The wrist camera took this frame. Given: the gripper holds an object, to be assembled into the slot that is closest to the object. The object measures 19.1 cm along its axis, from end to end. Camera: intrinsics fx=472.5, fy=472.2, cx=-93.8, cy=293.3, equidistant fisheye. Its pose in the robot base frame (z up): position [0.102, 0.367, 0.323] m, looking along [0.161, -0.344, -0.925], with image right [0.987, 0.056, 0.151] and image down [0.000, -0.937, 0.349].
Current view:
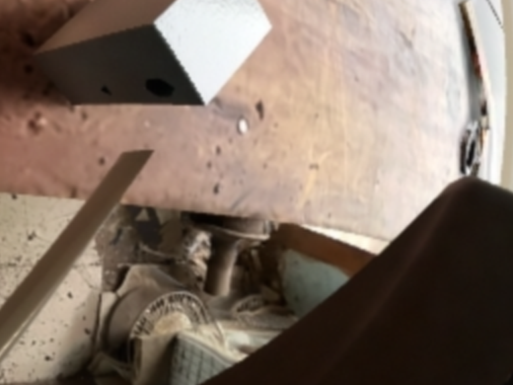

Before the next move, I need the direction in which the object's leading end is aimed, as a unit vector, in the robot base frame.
[0.64, 0.74, -0.22]
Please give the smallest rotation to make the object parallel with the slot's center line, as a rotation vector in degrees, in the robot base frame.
[10, -9, -1]
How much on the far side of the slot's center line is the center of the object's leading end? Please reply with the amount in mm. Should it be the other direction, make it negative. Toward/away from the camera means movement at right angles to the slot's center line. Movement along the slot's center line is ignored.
2.2
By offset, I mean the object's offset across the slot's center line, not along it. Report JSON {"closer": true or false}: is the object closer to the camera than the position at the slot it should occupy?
{"closer": false}
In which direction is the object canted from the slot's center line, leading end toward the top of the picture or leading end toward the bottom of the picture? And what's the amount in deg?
6° up
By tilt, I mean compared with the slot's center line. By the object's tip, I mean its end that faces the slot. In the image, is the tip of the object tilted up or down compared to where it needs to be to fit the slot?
up
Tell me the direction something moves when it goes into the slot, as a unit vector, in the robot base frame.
[0.66, 0.75, 0.00]
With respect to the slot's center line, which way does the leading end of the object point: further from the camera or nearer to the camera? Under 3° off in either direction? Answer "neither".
Further
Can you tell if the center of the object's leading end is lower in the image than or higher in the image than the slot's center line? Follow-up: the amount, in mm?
7.6 mm lower
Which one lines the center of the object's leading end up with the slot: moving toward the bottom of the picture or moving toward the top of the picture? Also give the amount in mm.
7.6 mm up
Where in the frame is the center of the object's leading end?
(137, 151)
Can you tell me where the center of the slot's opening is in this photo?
(159, 87)
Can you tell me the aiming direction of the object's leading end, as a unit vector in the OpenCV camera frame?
[0.64, -0.77, 0.06]
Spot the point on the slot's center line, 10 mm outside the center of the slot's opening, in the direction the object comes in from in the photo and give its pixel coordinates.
(138, 109)
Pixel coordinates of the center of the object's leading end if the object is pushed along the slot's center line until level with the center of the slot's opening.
(176, 109)
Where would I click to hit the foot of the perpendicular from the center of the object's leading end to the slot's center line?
(119, 128)
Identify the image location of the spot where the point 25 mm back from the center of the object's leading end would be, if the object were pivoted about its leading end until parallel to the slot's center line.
(78, 213)
